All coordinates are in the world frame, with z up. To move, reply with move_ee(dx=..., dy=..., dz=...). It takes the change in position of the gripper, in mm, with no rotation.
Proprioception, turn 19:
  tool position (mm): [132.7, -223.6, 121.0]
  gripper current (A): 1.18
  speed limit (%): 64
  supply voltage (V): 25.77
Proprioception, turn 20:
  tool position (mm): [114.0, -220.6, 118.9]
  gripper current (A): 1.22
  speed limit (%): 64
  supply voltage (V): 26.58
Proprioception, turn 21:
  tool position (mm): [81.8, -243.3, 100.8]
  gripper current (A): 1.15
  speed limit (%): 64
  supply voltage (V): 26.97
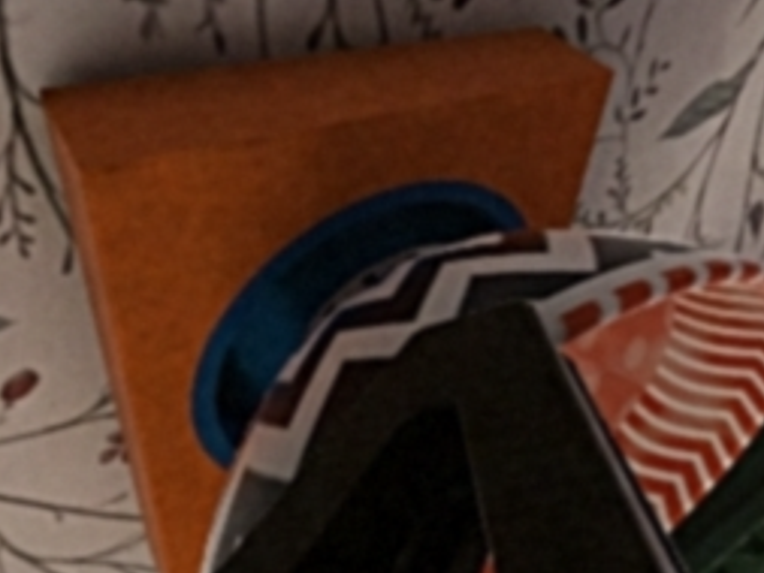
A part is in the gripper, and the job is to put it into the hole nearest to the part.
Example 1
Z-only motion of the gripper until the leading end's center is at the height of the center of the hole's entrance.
move_ee(dx=0.0, dy=0.0, dz=-3.4)
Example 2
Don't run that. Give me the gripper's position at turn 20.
[114.0, -220.6, 118.9]
